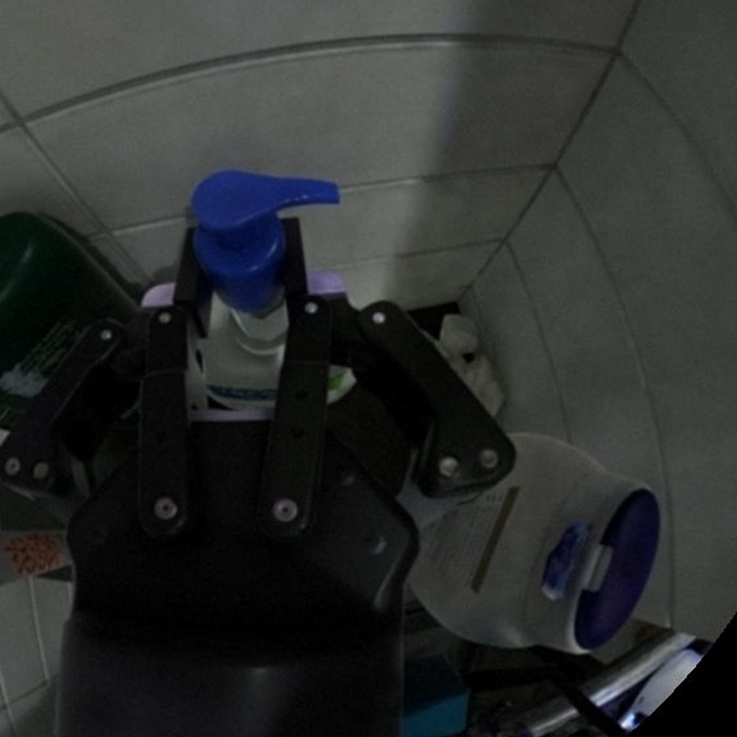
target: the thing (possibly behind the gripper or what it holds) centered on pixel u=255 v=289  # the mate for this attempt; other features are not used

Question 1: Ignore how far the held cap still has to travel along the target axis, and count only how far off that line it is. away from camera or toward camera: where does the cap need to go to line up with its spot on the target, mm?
toward camera, 5.2 mm
